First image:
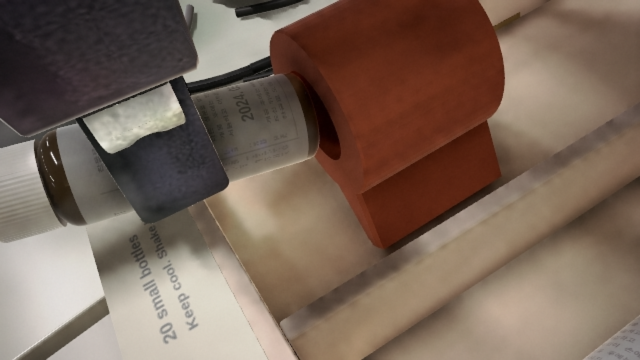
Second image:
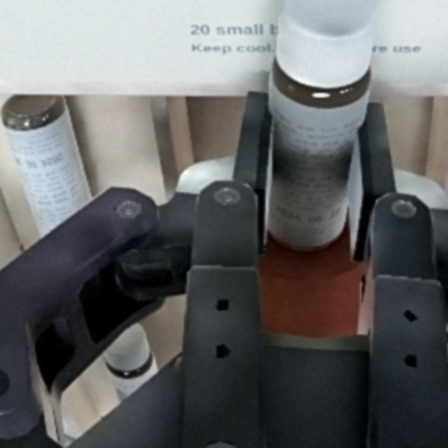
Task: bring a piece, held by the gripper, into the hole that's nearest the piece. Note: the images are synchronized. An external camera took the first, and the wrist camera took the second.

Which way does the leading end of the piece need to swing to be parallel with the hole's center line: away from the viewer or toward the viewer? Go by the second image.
toward
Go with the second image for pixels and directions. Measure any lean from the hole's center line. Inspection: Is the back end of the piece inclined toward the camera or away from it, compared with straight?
The back end is inclined 11° toward the camera.
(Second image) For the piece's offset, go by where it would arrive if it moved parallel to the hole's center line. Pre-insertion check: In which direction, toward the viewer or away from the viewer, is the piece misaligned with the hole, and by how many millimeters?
Toward the viewer, 2.3 mm
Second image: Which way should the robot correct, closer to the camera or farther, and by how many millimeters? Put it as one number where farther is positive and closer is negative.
+2.3 mm
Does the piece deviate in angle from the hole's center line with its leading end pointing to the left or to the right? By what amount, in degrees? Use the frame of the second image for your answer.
5° left
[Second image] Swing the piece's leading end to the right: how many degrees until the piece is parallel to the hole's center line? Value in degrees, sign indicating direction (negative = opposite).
5
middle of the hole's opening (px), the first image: [313, 116]
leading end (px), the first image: [304, 114]
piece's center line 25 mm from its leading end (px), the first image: [214, 138]
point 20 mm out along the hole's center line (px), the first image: [249, 150]
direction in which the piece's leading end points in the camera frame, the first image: [0.91, -0.29, 0.29]
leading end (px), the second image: [304, 221]
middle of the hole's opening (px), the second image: [305, 222]
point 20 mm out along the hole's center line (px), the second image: [303, 171]
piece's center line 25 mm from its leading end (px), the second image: [310, 167]
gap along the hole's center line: 2.5 mm
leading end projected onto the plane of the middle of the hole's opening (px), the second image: [304, 227]
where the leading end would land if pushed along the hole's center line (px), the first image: [312, 110]
